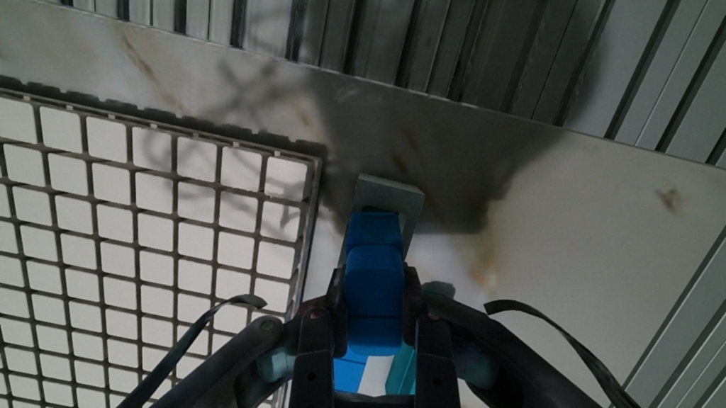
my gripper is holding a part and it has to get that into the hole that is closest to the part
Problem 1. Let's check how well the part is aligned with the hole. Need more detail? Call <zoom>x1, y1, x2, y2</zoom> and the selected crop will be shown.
<zoom>280, 110, 490, 320</zoom>
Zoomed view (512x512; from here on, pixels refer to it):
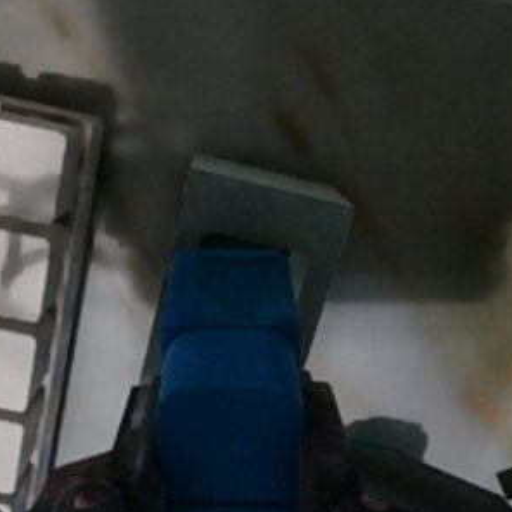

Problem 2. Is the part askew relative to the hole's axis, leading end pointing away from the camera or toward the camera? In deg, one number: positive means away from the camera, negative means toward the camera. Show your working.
Leading end at (230, 346)
50 mm back along its center line: (230, 479)
If it were straight, that would be at (233, 449)
The difference has a component of 31.7 px away from the camera
At about 4.02 px/mm, that's 31.7 / 4.02 = 7.9 mm
Its tail end leans asin(7.9 / 50) = 9° that way, so its leading end points toward the camera
=> -9

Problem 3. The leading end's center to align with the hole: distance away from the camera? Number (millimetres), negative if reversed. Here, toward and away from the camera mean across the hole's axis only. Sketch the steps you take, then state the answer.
Leading end at (230, 346), hole at (230, 339)
Gap along the axis ≈ 10.9 mm
Pushed straight in, it lands at (229, 331)
Its miss has a component of 7.7 px toward the camera
Scale that way ≈ 2.91 px/mm
Offset = 7.7 / 2.91 = 2.6 mm
=> 2.6

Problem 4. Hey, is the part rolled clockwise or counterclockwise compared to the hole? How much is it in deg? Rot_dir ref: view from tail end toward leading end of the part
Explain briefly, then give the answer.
Across its leading end, its midline runs from (175, 346) to (285, 346)
Matched to the hole, that would run from (177, 334) to (282, 358)
So it's rolled about 15° counterclockwise
=> counterclockwise, 15°

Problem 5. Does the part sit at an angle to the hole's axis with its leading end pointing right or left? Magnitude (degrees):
right, 1°

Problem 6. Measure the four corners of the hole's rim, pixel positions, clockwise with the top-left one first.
(202, 228), (311, 255), (255, 439), (155, 416)

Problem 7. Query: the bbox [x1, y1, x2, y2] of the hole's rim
[155, 228, 311, 439]

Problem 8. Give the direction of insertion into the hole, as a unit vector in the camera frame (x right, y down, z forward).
[0.03, -0.24, 0.97]

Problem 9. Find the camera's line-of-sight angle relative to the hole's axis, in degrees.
25°

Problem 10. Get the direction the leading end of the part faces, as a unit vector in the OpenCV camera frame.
[0.04, -0.39, 0.92]

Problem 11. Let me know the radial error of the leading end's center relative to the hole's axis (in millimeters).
2.6 mm

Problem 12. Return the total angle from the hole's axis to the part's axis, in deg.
9°
